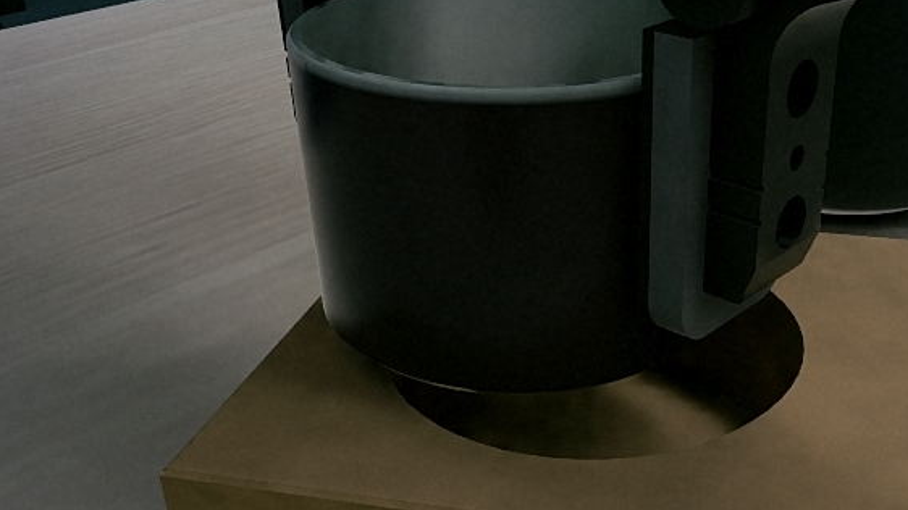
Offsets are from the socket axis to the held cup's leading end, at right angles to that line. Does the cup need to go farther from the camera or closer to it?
Closer to the camera, by 6 mm.

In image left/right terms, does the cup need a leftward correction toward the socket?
No

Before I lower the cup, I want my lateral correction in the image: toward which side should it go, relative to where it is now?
The right.

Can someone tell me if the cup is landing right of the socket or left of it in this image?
It's landing left of it.
